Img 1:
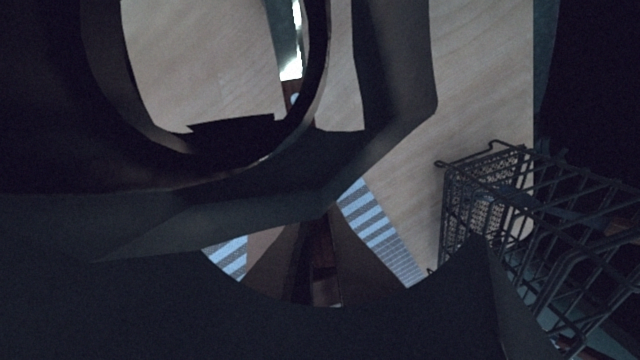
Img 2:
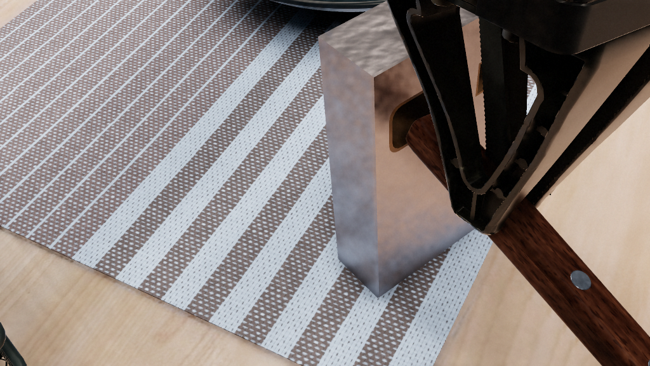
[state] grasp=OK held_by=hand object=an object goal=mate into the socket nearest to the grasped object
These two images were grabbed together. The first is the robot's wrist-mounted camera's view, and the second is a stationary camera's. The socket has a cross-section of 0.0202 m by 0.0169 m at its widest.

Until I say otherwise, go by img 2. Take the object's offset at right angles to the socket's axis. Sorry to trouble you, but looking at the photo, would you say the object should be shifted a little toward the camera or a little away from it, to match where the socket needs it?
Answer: away
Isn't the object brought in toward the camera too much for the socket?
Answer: Yes
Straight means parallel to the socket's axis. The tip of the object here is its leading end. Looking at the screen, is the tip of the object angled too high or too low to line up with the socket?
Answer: Too high
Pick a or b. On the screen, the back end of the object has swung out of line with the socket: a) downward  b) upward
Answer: a
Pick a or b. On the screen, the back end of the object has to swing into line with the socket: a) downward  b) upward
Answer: b
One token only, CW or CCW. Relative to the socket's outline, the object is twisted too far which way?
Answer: CW
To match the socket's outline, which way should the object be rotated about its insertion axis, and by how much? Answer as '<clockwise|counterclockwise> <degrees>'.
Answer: counterclockwise 11.6
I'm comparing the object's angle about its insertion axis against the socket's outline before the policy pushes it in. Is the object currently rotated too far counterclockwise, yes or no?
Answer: No.
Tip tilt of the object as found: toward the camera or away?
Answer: As found, the tip is tilted 9.8° toward the camera.
